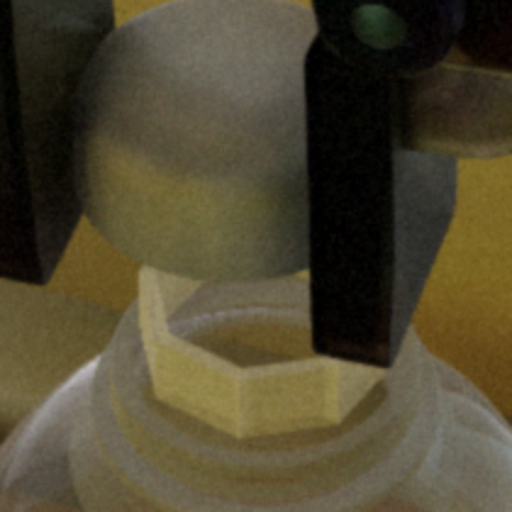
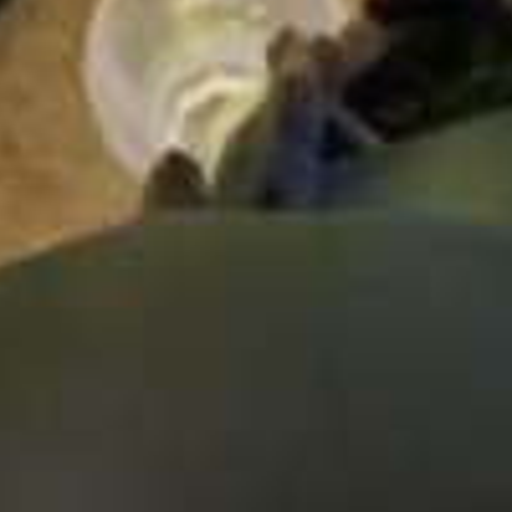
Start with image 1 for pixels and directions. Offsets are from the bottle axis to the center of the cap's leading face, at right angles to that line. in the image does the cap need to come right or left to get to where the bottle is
right

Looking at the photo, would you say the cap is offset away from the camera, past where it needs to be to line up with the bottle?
Yes

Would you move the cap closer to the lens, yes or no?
Yes
